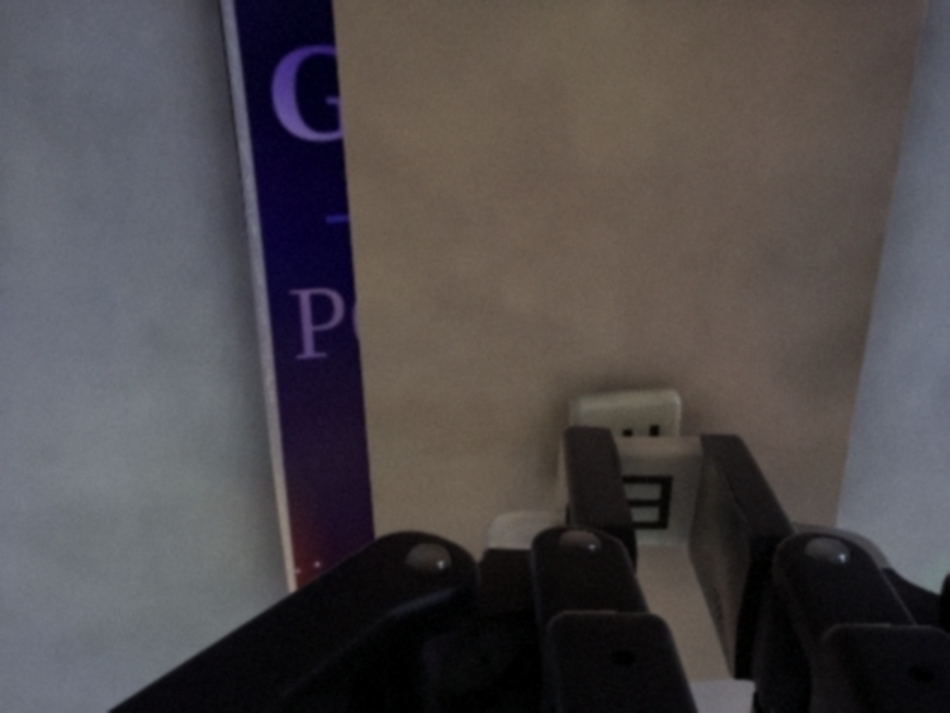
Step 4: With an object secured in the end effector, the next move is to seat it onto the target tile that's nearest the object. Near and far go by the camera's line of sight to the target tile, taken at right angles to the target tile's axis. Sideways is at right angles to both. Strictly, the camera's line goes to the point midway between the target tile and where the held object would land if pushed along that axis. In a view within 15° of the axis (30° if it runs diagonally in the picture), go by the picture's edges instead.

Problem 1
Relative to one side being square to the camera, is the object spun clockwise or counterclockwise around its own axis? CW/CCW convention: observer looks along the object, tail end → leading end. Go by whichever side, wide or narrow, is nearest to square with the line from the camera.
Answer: clockwise
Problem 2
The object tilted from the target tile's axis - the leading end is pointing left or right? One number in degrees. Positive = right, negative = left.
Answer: 9
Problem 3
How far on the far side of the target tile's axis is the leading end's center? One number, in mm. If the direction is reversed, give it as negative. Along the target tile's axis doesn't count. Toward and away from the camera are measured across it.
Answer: -0.4
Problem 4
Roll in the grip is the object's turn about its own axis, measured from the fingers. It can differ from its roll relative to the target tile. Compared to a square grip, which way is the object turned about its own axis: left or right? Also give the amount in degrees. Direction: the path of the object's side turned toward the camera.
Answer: 3° left
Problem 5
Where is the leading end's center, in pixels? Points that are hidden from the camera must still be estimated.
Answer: (642, 482)
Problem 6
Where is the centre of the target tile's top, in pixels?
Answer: (626, 448)
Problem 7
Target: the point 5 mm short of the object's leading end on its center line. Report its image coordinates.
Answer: (645, 502)
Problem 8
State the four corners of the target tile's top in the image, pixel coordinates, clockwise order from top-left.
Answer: (573, 404), (684, 396), (676, 489), (571, 498)
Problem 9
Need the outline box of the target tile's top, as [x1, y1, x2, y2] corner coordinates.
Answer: [571, 396, 684, 498]
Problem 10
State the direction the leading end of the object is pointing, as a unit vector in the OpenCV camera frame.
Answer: [0.02, -0.52, 0.86]
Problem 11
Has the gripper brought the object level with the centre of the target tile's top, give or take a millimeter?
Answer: no
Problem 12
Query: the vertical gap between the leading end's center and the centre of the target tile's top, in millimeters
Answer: 11.4
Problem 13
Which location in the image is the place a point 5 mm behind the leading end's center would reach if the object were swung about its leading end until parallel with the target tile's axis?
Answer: (649, 500)
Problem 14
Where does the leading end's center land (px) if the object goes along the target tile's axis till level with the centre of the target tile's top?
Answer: (626, 446)
